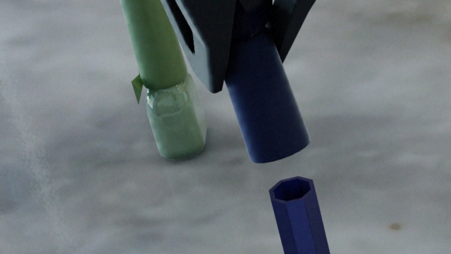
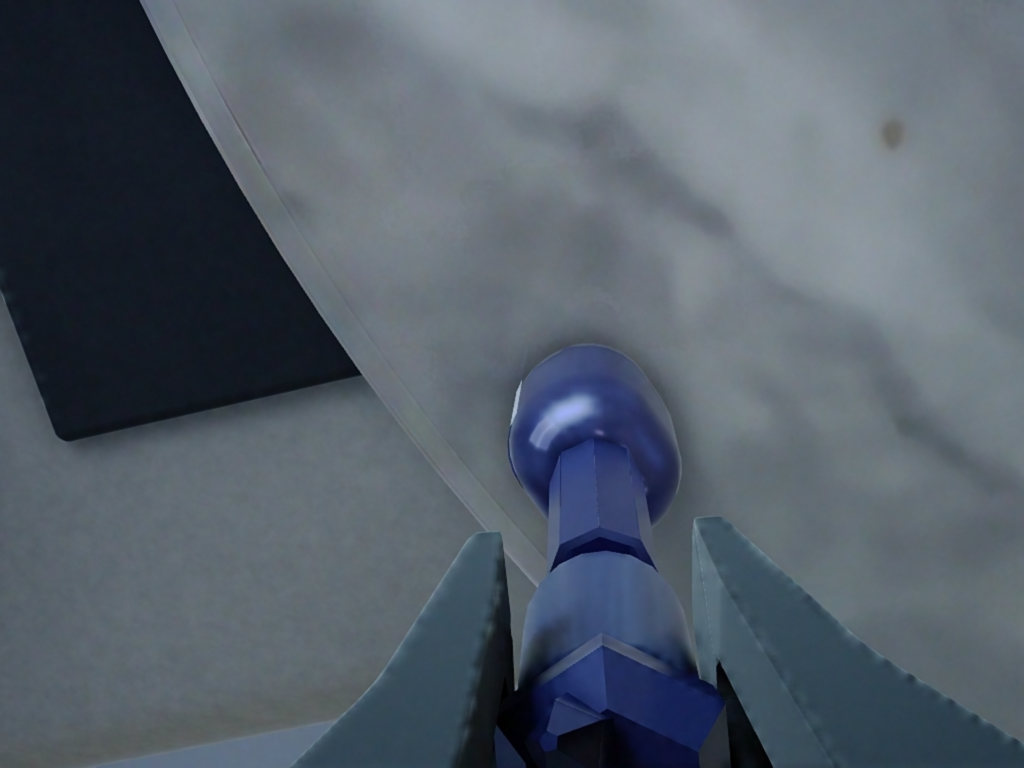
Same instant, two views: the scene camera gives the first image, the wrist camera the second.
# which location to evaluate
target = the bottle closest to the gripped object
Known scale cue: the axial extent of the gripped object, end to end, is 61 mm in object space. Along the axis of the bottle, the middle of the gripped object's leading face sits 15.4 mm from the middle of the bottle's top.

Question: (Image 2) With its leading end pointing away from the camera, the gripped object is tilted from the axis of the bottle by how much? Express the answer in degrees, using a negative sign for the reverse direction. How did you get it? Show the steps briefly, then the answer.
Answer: If it were straight, the gripped object would be seen about 29° from end-on
It's seen about 15° from end-on
Its rear end leans 29 - 15 = 14° toward the camera, so its leading end points away from the camera
Answer: 14

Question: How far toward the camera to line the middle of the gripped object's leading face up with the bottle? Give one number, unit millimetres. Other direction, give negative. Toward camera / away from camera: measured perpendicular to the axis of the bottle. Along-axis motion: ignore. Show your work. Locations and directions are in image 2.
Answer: Image 2: leading end at (604, 629), bottle at (602, 578)
Image 1: leading end at (280, 149), bottle at (291, 189)
Let g be the gap along the axis, d the offset away from image 2's camera, and s the offset to the right in image 2
s ≈ 0.0 mm
In image 2 it looks 6.4 mm out along the axis: 0.45 g + 0.89 d = 6.4
In image 1 it looks 13.3 mm out along the axis: 0.85 g - 0.5 d + 0.18 s = 13.3
Solving: g = 15.3 mm, d = -0.6 mm
Answer: -0.6

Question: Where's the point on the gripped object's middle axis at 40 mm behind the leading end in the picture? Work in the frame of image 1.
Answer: (240, 35)

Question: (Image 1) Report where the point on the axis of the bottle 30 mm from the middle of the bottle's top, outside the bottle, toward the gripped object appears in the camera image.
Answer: (271, 112)

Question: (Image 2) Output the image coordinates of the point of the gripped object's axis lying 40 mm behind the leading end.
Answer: (611, 740)

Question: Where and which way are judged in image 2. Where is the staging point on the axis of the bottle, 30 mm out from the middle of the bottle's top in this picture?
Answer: (607, 695)

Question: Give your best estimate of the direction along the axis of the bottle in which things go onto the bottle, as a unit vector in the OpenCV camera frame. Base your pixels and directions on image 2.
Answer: [0.06, -0.29, 0.96]

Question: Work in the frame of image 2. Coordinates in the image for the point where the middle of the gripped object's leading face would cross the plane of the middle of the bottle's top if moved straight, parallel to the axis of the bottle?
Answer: (602, 575)

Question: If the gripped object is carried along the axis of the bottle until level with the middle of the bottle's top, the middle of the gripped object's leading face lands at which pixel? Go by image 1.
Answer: (290, 188)

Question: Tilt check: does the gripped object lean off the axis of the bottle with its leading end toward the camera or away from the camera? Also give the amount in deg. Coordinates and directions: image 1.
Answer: Toward, 14 deg

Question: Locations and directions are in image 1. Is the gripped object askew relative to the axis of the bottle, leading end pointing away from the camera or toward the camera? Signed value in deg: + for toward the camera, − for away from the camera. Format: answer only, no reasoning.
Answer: 14

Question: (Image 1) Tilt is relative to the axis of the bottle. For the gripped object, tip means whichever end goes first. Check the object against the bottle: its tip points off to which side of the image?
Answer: Right

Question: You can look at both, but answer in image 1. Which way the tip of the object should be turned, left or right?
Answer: It should be turned to the left.
